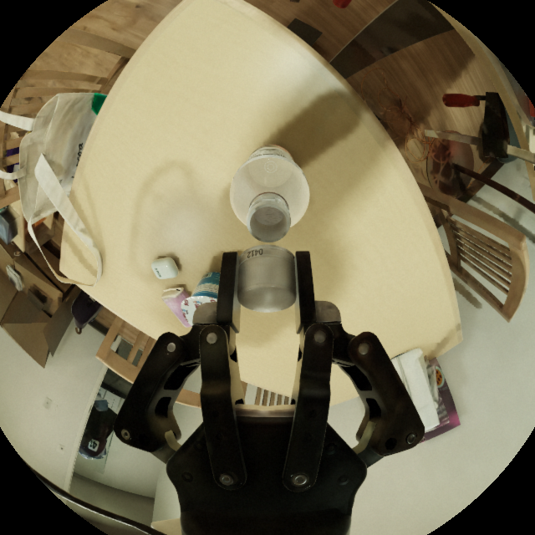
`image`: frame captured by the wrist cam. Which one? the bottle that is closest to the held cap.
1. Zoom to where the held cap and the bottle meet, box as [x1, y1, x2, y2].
[170, 170, 310, 310]
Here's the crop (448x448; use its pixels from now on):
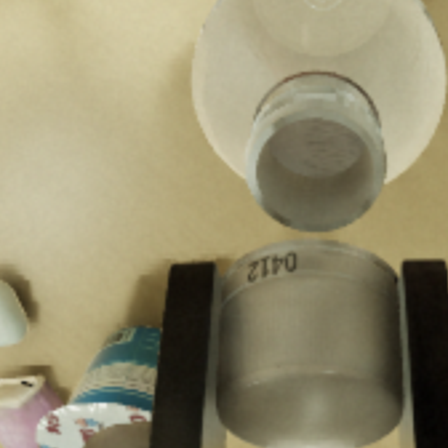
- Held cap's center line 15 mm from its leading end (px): x=310, y=373
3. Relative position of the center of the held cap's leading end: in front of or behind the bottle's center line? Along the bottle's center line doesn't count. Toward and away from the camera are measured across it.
Behind
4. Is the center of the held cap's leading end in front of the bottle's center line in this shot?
No
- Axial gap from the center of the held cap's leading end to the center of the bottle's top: 17.5 mm
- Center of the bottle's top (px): x=315, y=173
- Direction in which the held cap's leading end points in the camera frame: [0.00, -0.82, 0.57]
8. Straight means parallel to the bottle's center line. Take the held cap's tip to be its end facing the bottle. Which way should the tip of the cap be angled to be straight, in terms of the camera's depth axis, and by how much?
Away from the camera, 18°
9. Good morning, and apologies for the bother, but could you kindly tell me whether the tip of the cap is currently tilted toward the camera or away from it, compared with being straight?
Toward
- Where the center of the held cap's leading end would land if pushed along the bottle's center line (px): x=312, y=246
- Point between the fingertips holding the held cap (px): x=310, y=291
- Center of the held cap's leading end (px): x=310, y=298
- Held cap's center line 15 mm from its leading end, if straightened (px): x=308, y=354
